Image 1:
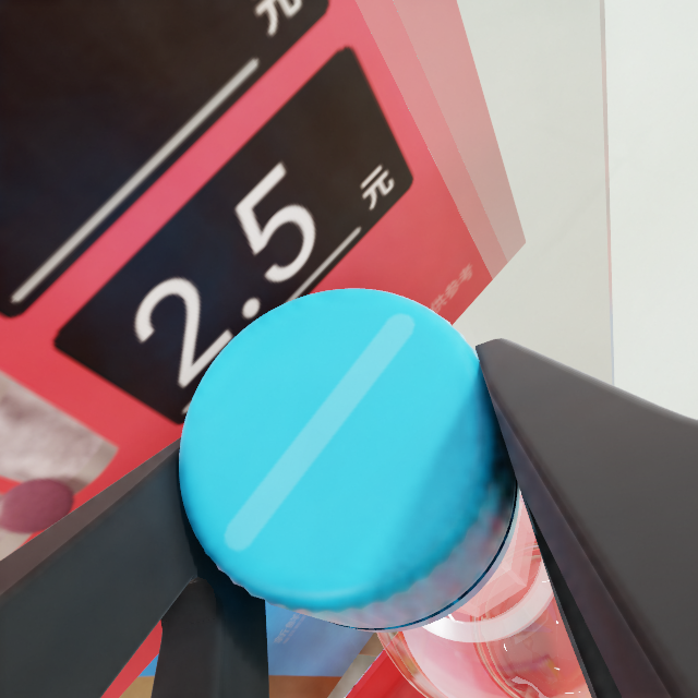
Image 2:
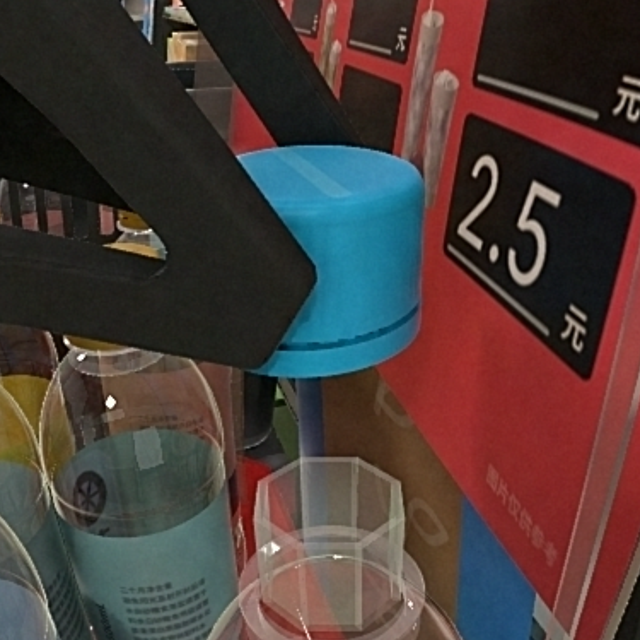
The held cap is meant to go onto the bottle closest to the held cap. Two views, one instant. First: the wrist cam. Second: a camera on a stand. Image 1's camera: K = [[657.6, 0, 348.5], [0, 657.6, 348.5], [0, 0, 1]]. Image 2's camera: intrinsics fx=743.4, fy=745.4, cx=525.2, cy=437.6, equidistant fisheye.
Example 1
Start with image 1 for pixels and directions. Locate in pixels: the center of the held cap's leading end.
(382, 487)

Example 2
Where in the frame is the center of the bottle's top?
(441, 518)

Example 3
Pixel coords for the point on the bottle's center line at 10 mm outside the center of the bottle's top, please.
(424, 502)

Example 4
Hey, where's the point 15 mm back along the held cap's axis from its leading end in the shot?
(341, 446)

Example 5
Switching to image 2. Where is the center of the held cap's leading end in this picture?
(310, 319)

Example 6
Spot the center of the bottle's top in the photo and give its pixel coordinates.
(329, 499)

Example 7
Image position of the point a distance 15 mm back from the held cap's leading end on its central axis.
(307, 212)

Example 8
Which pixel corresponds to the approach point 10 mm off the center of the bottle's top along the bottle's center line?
(328, 444)

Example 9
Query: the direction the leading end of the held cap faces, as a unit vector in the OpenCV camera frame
[-0.11, 0.81, 0.58]

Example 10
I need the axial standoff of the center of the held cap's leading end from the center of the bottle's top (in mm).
29

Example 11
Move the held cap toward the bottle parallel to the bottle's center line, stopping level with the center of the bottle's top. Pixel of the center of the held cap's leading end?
(311, 494)

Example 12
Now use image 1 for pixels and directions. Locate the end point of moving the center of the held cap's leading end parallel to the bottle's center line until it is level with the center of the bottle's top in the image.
(443, 539)

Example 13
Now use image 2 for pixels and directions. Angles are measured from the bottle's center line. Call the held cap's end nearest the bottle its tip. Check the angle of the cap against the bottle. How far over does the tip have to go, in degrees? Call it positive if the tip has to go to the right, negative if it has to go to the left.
-3°

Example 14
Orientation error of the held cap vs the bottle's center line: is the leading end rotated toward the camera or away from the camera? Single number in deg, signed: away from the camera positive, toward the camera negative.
3

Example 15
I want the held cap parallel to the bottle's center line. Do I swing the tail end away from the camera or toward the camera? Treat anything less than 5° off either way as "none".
none

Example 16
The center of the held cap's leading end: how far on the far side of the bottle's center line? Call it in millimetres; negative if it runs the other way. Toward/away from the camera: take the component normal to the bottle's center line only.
1

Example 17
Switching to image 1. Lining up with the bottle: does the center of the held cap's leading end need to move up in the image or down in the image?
up

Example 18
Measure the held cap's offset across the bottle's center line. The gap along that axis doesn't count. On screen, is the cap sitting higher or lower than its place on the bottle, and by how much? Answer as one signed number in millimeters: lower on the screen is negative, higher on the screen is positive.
-3 mm
